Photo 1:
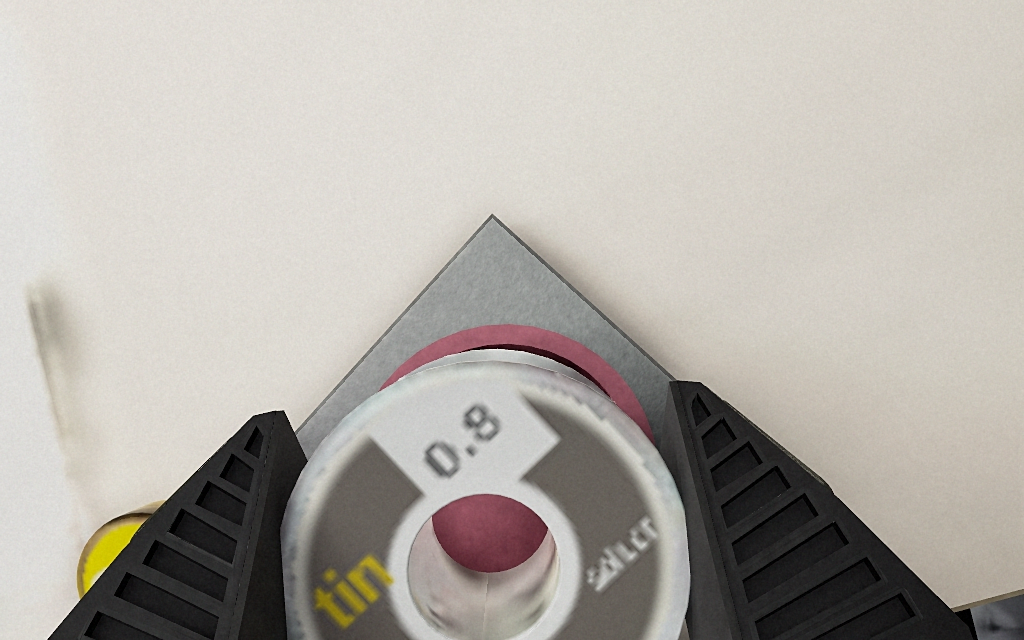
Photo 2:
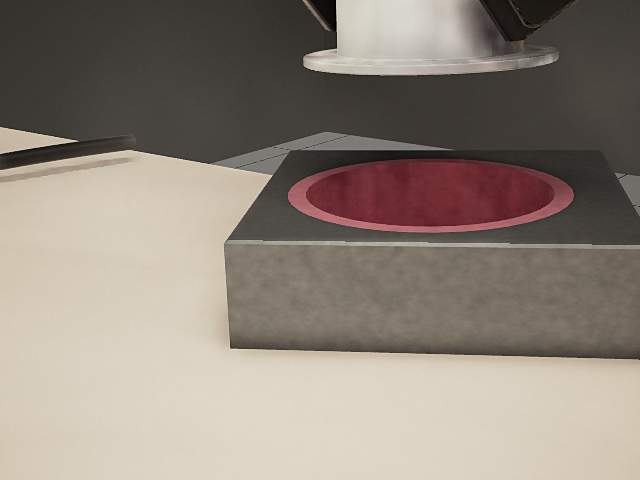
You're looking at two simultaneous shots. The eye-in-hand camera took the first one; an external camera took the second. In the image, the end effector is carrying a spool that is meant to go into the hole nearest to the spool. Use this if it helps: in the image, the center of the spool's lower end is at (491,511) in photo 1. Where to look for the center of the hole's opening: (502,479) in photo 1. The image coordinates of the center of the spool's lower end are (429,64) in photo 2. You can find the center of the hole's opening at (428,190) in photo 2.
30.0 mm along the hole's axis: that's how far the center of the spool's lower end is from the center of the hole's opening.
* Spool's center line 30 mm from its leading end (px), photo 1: (488,569)
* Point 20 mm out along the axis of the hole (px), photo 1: (496,499)
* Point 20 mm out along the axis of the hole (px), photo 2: (428,107)
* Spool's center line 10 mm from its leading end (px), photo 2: (428,19)
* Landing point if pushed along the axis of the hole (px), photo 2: (429,190)
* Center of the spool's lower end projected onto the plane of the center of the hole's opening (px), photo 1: (501,479)

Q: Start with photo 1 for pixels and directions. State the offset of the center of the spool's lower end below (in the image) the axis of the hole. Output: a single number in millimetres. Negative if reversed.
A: 0.0

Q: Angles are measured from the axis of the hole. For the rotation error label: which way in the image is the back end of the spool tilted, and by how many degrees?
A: Right, 4°

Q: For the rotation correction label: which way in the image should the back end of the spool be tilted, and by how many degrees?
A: Left, 4°

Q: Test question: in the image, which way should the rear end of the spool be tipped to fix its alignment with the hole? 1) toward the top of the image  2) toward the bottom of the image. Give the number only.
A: 1

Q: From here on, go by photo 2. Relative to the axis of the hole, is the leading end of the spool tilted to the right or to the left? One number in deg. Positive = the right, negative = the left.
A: 1
